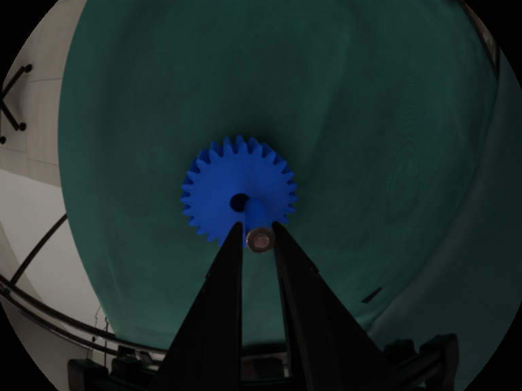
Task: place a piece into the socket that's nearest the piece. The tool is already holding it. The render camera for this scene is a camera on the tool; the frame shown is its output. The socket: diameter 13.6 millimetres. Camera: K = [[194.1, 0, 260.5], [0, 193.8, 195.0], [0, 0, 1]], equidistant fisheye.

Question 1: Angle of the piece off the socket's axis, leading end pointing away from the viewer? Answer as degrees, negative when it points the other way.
+15.4
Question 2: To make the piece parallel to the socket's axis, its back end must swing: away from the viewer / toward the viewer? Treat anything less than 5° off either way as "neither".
away
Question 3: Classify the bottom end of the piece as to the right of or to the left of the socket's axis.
right
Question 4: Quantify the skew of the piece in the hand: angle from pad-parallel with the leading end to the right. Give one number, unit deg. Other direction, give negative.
-1.6
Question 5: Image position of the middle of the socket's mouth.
[240, 203]
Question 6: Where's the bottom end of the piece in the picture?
[253, 206]
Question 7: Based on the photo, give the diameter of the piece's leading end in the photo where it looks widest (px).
19 px
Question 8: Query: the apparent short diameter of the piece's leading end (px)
18 px
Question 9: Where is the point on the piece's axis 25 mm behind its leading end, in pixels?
[256, 219]
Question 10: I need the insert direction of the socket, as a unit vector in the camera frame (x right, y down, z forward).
[-0.19, -0.44, 0.88]
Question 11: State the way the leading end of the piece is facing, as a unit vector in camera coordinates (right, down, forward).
[-0.09, -0.21, 0.97]
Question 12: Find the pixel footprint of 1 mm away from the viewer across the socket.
1.3
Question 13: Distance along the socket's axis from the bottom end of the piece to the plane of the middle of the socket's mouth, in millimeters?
8 mm
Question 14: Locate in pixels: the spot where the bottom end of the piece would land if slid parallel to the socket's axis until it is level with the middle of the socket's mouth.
[251, 201]
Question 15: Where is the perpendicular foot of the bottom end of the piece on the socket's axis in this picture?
[241, 209]
